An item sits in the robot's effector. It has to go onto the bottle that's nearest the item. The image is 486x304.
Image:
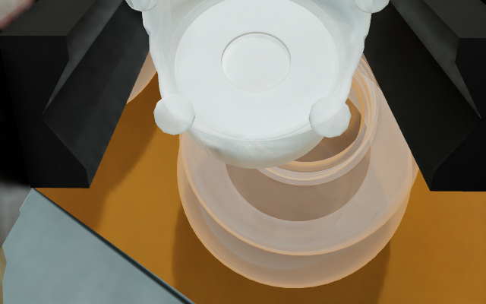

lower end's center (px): (257, 92)
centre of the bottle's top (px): (304, 98)
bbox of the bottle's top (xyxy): [232, 32, 377, 169]
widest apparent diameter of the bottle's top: 145 px
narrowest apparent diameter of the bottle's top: 136 px
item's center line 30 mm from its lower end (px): (254, 20)
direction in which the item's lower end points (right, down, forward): [0.04, 0.36, 0.93]
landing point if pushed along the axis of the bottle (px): (258, 104)
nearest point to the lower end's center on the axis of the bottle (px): (306, 86)
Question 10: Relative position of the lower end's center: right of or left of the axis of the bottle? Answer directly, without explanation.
left
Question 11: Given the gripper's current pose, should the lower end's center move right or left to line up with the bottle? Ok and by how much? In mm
right, 12 mm
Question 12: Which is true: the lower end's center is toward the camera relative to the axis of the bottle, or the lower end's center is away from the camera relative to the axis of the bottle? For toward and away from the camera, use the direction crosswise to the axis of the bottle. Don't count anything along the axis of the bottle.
toward
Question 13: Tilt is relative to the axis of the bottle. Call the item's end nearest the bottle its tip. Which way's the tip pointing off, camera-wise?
Toward the camera.
